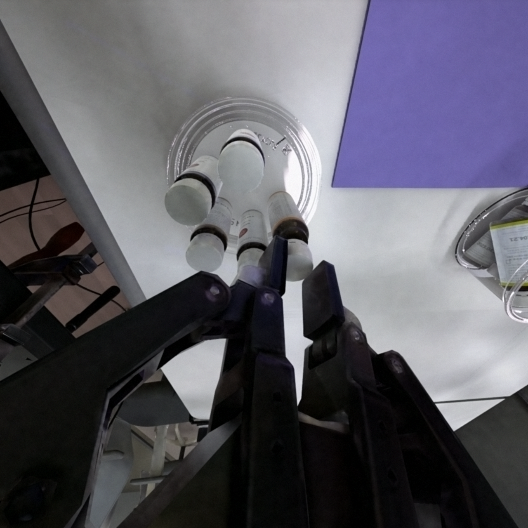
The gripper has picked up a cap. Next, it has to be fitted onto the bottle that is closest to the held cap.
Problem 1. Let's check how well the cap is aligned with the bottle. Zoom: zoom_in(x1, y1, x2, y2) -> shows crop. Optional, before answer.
zoom_in(240, 210, 340, 310)
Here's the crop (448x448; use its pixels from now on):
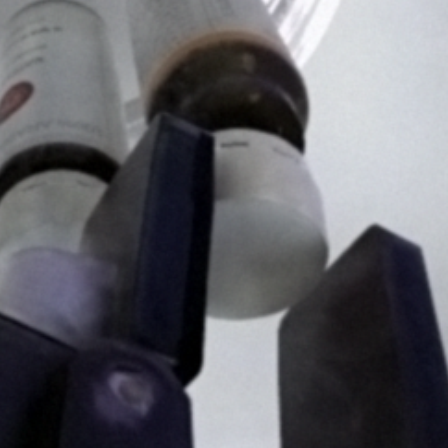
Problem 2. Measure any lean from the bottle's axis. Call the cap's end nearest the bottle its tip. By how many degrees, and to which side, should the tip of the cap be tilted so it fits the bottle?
7.6° to the left
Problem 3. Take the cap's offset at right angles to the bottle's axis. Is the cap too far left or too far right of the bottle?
left
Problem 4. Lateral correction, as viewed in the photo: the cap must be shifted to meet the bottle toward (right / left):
Right
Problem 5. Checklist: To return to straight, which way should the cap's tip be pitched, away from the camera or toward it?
The tip should be pitched 4.7° away from the camera.
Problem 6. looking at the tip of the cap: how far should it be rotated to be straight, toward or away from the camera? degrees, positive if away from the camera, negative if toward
+4.7°
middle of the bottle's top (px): [239, 153]
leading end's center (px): [233, 192]
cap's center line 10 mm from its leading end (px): [238, 244]
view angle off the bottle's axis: 32.8 deg
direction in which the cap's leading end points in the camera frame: [0.04, -0.68, 0.73]
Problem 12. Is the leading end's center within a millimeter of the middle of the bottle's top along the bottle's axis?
no
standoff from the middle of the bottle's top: 8.5 mm
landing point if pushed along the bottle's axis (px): [223, 158]
